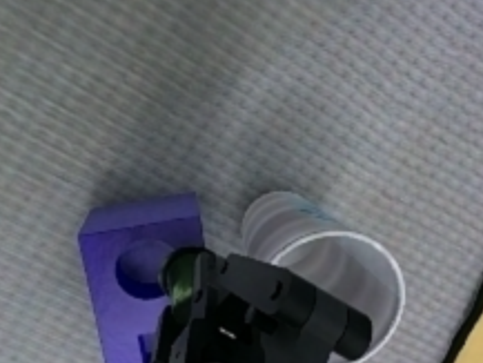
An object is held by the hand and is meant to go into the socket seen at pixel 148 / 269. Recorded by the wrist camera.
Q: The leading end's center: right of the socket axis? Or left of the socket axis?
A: right

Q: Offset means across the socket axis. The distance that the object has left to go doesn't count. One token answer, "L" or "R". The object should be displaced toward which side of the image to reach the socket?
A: L

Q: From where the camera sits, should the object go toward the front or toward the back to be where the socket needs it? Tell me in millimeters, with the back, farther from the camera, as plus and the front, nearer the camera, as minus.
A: +2.8 mm

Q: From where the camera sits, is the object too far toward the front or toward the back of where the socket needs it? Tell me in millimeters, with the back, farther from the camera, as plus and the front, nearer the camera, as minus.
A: -2.8 mm
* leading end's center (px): (190, 273)
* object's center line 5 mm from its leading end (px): (191, 279)
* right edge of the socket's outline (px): (181, 268)
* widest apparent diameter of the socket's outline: 67 px
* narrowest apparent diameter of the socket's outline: 60 px
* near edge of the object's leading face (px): (191, 244)
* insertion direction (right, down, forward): [-0.09, -0.18, 0.98]
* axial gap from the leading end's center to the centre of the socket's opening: 10.3 mm
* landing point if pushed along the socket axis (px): (189, 263)
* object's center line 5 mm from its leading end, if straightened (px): (191, 278)
